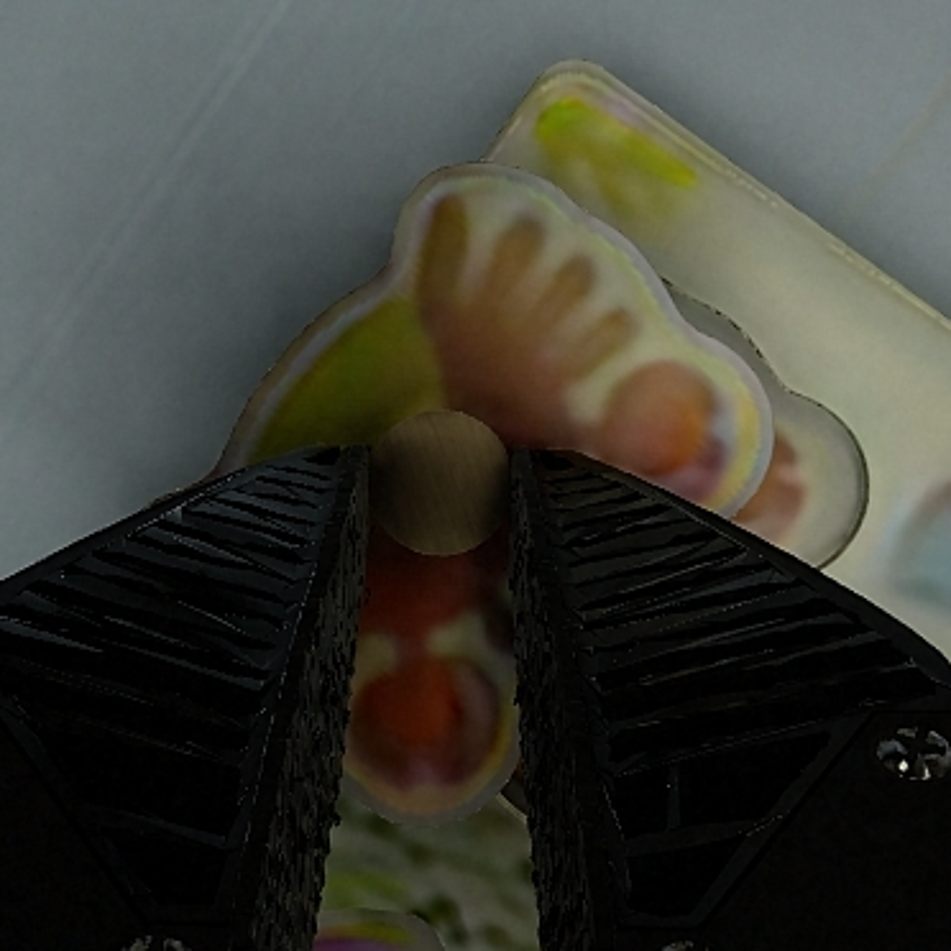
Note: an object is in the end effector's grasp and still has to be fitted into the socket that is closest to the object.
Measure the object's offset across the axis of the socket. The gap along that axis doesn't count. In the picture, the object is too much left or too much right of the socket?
Too much left

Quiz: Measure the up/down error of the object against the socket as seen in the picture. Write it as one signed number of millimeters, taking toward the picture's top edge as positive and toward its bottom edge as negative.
+8.1 mm

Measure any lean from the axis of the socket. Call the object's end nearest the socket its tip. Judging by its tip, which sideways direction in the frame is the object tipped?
Left

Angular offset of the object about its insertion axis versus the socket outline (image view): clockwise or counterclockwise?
clockwise

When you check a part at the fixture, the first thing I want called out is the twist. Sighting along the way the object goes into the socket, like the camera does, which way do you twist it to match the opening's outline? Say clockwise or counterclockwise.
counterclockwise

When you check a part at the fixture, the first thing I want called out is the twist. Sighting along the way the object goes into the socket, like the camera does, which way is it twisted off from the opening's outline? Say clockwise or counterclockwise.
clockwise
